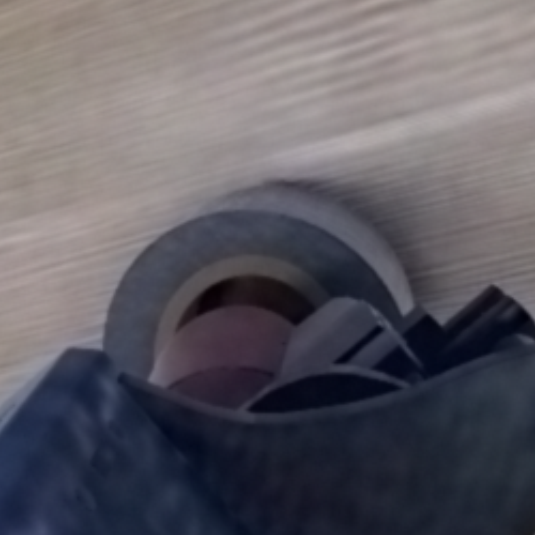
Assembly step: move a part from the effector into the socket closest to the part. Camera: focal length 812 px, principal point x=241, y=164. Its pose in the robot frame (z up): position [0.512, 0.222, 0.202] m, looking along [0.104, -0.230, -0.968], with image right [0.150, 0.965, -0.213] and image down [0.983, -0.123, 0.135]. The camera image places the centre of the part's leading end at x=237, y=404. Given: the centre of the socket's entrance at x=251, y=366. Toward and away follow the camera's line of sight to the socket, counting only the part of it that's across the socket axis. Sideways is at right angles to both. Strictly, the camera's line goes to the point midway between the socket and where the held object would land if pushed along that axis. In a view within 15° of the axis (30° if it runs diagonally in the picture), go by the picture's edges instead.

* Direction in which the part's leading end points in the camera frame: [0.02, -0.06, 1.00]
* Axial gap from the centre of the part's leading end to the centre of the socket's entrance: 15.0 mm
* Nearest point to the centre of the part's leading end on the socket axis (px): x=236, y=394
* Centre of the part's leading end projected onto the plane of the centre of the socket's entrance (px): x=251, y=375
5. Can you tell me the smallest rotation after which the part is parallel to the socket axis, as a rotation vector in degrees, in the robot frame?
[11, 3, 0]
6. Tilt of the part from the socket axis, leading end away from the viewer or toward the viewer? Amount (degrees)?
Away, 8.8 degrees
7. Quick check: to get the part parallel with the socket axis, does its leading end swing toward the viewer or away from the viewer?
Toward
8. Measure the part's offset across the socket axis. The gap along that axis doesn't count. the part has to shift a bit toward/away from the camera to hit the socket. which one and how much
toward, 1.9 mm
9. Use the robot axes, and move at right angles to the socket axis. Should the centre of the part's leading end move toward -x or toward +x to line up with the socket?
-x
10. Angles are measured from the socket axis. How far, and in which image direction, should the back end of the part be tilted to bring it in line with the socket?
7.8° to the left
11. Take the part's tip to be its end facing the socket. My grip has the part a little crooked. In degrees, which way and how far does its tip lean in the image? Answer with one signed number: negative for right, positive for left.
7.8°
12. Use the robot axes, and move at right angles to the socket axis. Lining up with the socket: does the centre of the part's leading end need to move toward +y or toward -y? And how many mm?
+y, 0.2 mm
